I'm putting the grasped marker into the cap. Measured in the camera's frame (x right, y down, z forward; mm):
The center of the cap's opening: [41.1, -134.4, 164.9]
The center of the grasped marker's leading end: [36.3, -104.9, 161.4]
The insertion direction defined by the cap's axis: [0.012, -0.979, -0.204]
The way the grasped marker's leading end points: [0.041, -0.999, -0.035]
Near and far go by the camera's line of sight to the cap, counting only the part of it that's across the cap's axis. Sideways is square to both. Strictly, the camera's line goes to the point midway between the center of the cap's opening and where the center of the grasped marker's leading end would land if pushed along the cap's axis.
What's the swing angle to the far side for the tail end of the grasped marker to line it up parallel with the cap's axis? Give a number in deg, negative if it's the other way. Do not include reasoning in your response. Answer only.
10

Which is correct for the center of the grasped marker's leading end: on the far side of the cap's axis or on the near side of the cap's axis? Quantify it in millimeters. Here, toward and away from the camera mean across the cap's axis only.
10 mm to the near side

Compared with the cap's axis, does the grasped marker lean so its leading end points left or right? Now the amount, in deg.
0°

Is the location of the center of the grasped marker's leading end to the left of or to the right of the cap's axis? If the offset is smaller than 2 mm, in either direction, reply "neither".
left
